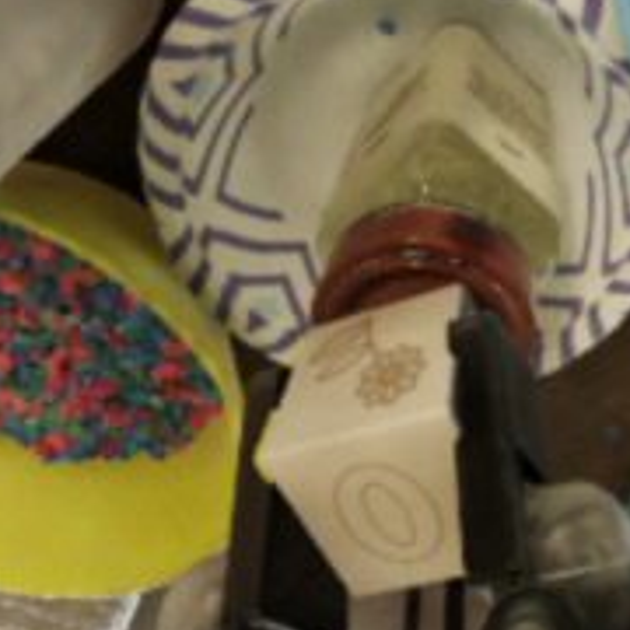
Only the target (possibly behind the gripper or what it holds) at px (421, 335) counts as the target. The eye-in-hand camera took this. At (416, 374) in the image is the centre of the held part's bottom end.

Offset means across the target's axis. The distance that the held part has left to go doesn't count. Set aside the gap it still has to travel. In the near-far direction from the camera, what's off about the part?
It's too near the camera.
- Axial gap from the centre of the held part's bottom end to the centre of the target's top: 18 mm
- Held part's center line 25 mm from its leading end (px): (397, 486)
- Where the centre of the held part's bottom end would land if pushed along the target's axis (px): (425, 309)
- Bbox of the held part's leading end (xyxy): [300, 279, 529, 456]
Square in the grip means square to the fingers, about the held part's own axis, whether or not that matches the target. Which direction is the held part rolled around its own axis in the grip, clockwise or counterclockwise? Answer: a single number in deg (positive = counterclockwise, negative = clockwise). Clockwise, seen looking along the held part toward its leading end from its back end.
0.0
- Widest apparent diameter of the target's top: 229 px
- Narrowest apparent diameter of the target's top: 173 px
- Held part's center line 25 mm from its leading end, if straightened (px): (399, 495)
